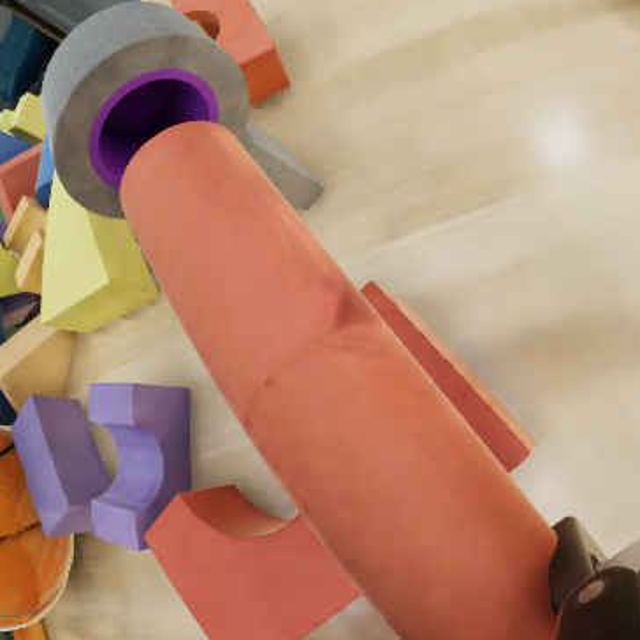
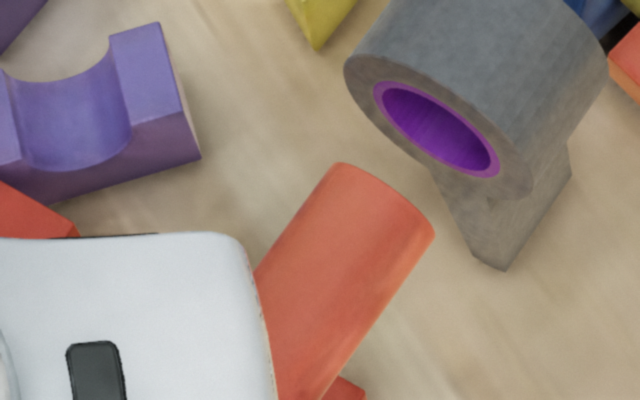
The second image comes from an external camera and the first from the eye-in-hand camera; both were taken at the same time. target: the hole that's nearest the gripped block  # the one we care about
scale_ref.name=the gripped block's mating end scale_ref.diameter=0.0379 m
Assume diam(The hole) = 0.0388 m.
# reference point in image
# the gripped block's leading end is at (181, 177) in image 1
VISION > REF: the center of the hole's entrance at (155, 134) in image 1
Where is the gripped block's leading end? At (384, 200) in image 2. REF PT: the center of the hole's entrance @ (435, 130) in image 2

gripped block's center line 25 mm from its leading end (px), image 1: (215, 233)
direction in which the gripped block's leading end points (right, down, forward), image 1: [-0.61, -0.76, 0.21]
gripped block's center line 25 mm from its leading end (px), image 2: (335, 267)
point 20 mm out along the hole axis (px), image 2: (399, 181)
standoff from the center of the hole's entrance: 27.6 mm
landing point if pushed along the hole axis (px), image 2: (435, 129)
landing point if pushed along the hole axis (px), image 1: (154, 134)
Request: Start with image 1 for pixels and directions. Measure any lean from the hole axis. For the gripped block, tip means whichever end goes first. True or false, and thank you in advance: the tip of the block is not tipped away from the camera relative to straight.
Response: True
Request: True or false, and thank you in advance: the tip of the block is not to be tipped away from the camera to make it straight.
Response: False
